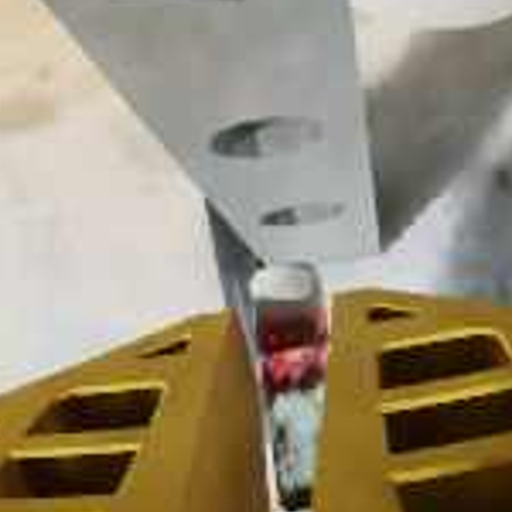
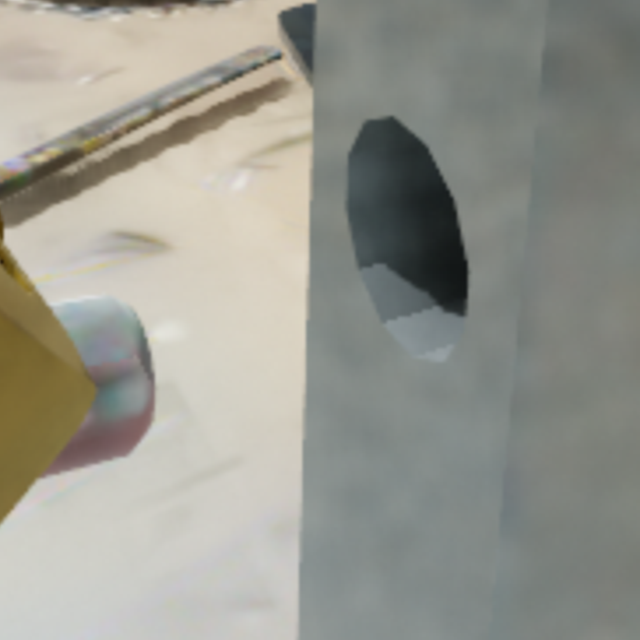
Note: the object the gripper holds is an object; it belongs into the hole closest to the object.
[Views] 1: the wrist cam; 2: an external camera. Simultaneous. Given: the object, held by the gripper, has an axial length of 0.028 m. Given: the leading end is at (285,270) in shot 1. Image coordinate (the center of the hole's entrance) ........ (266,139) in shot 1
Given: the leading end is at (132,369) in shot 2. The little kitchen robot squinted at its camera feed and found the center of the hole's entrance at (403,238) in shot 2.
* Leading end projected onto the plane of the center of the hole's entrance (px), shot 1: (267,149)
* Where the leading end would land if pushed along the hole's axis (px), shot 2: (395,290)
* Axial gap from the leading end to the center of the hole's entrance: 15.5 mm
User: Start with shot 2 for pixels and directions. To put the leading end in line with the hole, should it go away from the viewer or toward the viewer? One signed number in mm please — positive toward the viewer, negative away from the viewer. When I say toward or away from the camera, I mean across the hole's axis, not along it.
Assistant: 2.6
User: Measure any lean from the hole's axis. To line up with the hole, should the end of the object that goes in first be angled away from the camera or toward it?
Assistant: toward
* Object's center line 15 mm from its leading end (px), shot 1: (301,394)
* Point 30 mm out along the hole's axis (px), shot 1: (303,390)
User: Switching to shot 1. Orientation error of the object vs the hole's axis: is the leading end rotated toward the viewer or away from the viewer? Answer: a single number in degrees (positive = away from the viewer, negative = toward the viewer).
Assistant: 5
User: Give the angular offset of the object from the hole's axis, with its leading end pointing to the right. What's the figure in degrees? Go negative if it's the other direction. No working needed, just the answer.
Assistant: 0
